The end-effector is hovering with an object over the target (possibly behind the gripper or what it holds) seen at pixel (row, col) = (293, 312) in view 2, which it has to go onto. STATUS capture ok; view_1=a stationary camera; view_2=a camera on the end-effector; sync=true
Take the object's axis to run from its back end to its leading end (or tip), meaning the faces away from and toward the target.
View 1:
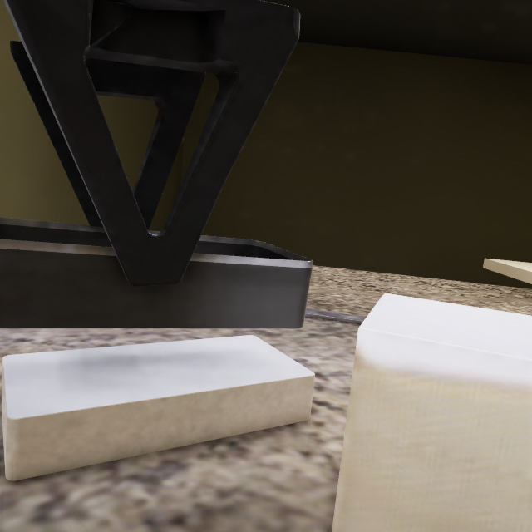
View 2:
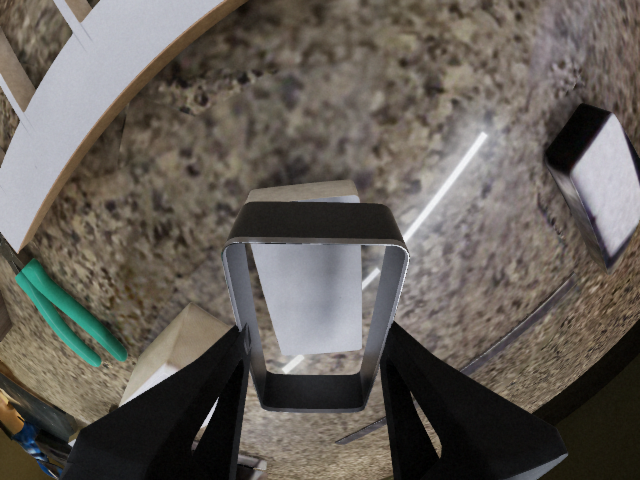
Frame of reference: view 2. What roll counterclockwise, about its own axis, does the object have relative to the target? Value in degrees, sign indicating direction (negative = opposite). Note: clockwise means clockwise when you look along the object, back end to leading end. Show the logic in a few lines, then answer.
Across its leading end, its midline runs from [253, 311] to [374, 312]
Matched to the target, that would run from [254, 315] to [375, 308]
So it's rolled about 7° clockwise
=> -7
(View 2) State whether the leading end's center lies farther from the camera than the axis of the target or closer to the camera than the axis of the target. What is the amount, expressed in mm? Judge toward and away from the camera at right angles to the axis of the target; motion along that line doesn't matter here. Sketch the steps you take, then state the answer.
View 2: leading end at [314, 313], target at [312, 293]
View 1: leading end at [143, 305], target at [165, 365]
Let g be the gap along the axis, d the offset away from view 2's camera, and s the offset to the right in view 2
s ≈ 0.6 mm
In view 2 it looks 8.5 mm out along the axis: 0.67 g + 0.74 d = 8.5
In view 1 it looks -8.6 mm across the axis (right is positive): 0.97 d - 0.24 s = -8.6
Solving: g = 22.3 mm, d = -8.7 mm
=> 8.7 mm closer
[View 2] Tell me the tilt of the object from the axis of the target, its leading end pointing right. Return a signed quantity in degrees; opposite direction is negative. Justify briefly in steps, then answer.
Leading end at [314, 313]
20 mm back along its center line: [313, 351]
If it were straight, that would be at [314, 350]
The difference has a component of 0.9 px left
At about 2.66 px/mm, that's 0.9 / 2.66 = 0.3 mm
Its back end leans asin(0.3 / 20) = 1° that way, so its leading end points right
=> 1
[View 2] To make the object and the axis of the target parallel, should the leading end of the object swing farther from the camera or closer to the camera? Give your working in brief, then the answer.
If it were straight, the object would be seen about 46° from end-on
It's seen about 48° from end-on
Its back end leans 48 - 46 = 2° farther from the camera, so its leading end points closer to the camera
=> farther
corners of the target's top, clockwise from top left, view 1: [1, 354], [254, 334], [319, 375], [4, 421]
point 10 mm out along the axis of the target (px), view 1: [166, 338]
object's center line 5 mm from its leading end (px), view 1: [145, 291]
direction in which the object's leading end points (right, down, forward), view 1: [-0.13, 0.98, 0.15]
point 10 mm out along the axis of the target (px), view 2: [312, 307]
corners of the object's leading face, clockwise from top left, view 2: [237, 201], [395, 203], [360, 374], [266, 373]
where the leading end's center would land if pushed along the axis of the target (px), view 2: [313, 279]
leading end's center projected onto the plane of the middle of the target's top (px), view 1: [140, 366]
